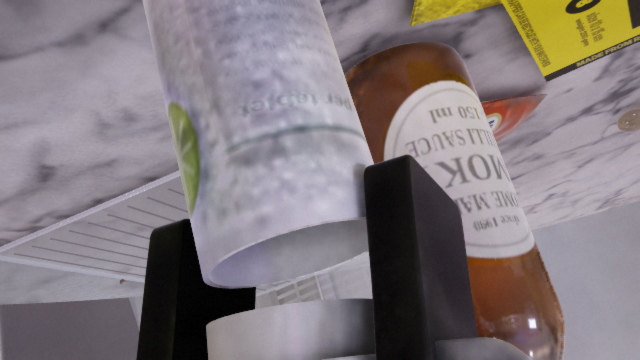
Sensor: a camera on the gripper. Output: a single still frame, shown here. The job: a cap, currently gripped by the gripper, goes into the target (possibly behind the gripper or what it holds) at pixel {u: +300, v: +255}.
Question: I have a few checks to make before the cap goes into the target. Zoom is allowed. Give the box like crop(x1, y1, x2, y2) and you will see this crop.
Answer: crop(130, 10, 480, 360)
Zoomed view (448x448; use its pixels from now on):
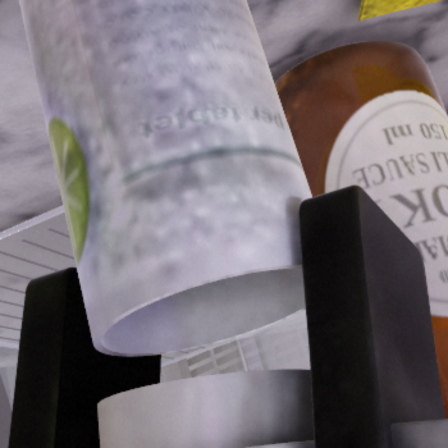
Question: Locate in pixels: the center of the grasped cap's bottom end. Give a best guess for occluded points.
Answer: [215, 392]
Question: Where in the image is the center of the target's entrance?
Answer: [217, 314]
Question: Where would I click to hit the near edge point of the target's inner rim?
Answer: [210, 281]
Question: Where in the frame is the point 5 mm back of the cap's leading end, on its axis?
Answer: [220, 436]
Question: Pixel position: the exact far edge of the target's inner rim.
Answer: [223, 339]
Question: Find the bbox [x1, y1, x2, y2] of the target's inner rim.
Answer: [101, 268, 330, 352]
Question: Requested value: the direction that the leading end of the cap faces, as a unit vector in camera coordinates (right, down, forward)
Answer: [-0.13, -0.94, 0.32]
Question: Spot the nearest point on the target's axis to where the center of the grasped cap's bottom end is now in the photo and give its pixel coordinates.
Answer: [236, 383]
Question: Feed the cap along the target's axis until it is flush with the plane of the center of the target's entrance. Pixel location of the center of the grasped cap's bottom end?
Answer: [197, 324]
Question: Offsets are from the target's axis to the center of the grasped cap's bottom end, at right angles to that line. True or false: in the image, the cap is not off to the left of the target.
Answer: False
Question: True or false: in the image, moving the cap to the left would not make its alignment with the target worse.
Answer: False
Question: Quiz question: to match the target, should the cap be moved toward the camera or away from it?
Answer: Toward it
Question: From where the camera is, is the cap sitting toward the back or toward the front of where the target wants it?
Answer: back
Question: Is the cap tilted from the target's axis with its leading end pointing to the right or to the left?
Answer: Right
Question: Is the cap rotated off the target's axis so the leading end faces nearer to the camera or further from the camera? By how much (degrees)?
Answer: Nearer, 1 degree
